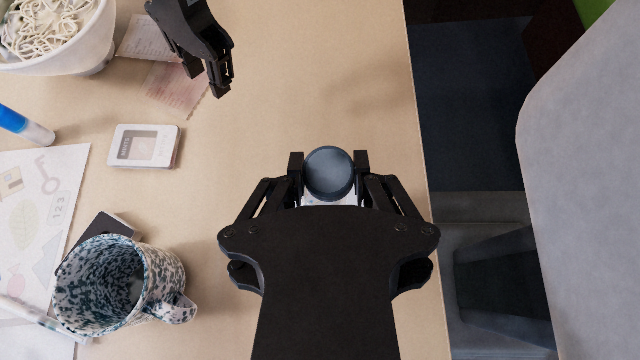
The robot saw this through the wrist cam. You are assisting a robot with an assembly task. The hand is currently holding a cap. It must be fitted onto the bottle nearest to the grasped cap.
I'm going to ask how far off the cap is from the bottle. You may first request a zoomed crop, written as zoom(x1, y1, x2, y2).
zoom(280, 140, 380, 240)
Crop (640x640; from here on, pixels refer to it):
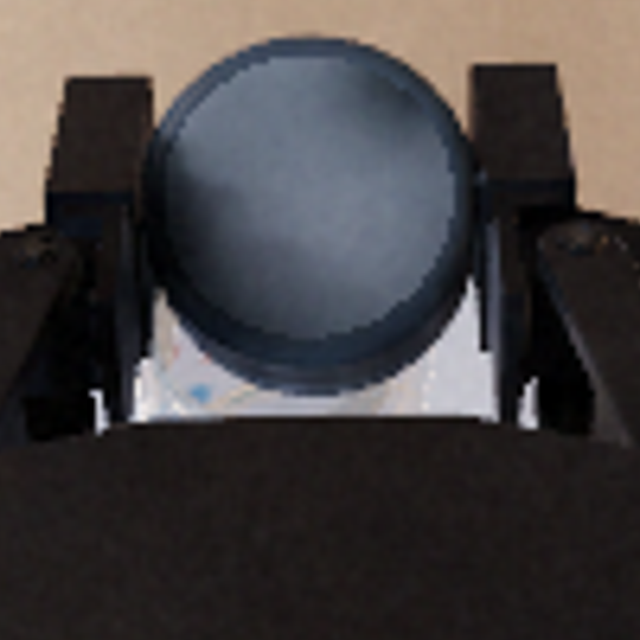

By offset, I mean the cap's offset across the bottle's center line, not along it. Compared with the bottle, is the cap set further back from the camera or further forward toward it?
Further back

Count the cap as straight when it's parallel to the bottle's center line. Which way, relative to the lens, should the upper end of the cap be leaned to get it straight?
Away from the lens

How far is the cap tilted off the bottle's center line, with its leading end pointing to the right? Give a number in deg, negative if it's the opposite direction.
1

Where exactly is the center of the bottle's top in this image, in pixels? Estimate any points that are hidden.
(268, 312)

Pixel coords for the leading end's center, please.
(315, 238)

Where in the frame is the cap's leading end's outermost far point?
(290, 85)

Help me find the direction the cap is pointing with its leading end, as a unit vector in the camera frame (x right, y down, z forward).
[0.07, 0.21, 0.98]

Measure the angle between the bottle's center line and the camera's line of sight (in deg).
17

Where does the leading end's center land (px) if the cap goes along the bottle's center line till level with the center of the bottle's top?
(317, 258)

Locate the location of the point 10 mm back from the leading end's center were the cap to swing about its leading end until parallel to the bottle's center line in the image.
(311, 202)
